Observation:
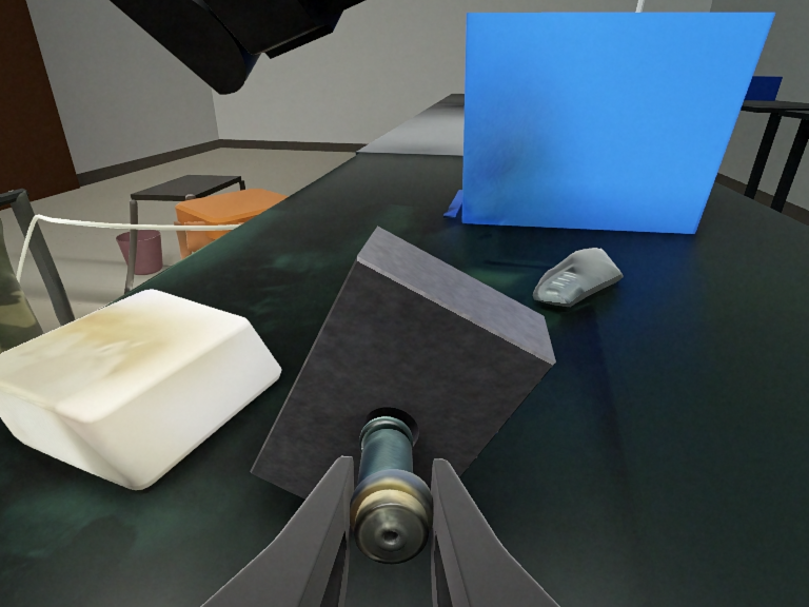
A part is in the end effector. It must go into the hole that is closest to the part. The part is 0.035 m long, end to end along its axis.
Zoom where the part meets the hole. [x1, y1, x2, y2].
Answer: [180, 317, 470, 607]
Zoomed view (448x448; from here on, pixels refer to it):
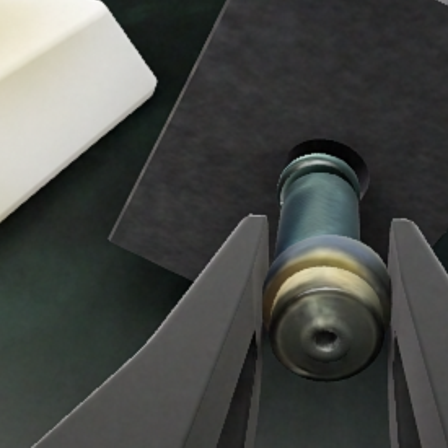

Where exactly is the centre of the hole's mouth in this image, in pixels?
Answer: [326, 175]

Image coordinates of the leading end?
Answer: [318, 189]

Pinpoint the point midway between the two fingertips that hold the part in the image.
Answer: [328, 250]

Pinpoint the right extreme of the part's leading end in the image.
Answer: [358, 197]

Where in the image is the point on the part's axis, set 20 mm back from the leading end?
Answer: [315, 264]

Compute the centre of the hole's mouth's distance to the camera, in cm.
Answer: 13.8 cm

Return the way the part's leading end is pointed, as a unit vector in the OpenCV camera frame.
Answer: [-0.01, -0.28, 0.96]

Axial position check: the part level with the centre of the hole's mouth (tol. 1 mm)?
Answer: No

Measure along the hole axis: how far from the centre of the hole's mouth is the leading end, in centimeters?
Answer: 0.66 cm

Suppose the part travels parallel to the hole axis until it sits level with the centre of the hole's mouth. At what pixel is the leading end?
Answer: [325, 164]

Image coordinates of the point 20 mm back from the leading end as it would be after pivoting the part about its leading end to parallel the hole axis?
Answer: [294, 281]

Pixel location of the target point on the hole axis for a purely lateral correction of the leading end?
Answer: [319, 200]

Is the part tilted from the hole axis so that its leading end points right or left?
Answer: Left

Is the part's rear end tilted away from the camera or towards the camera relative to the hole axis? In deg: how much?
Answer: 12° towards

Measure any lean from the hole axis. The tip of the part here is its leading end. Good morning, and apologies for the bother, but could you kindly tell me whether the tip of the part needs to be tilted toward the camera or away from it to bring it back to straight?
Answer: Toward

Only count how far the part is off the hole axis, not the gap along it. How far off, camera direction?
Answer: 2.4 mm too close to the camera.
